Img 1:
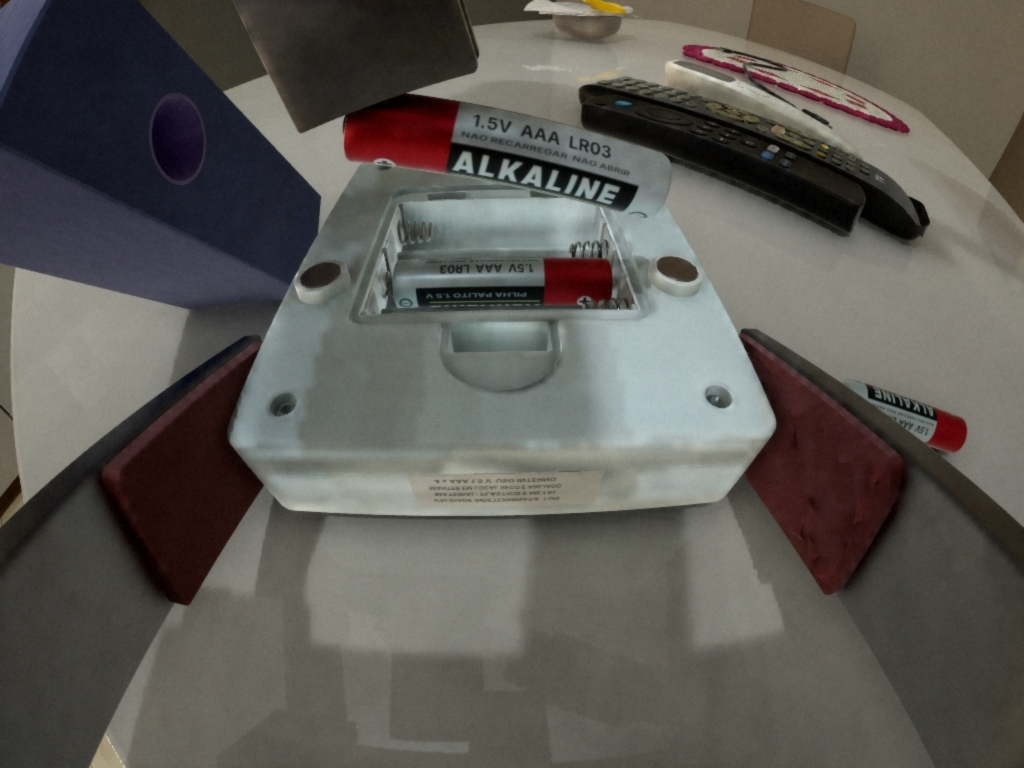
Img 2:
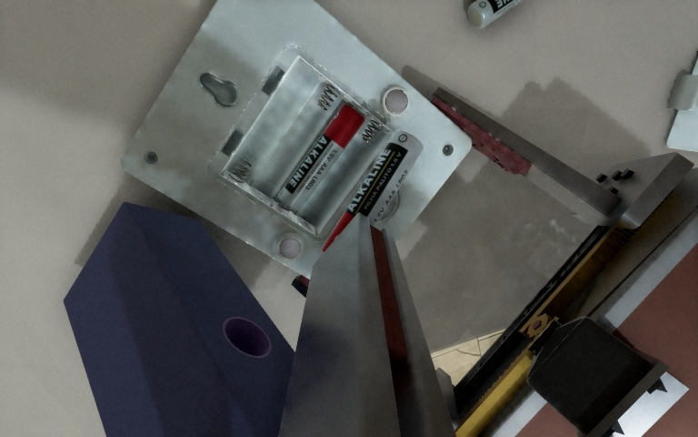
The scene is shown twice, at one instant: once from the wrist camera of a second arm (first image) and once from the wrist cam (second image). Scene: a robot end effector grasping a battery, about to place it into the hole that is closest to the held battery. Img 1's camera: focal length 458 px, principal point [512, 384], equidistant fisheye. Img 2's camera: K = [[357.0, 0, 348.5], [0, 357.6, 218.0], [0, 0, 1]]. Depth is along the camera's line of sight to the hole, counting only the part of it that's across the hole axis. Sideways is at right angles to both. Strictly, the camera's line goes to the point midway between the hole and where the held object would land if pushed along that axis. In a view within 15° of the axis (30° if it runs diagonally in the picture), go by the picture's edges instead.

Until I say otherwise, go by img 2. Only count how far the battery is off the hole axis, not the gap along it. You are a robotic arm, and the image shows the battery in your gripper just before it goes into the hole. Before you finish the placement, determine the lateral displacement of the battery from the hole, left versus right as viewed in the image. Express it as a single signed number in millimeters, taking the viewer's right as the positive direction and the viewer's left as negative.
+7 mm
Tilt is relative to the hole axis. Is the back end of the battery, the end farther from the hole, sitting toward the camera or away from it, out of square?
Away from it
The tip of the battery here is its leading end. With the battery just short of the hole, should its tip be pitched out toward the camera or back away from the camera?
Back away from the camera
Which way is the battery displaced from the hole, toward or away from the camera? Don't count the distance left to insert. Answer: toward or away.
away
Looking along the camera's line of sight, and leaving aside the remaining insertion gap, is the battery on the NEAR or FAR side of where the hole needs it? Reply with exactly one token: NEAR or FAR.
FAR
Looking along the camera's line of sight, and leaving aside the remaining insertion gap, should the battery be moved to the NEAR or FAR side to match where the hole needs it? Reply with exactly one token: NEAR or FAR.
NEAR
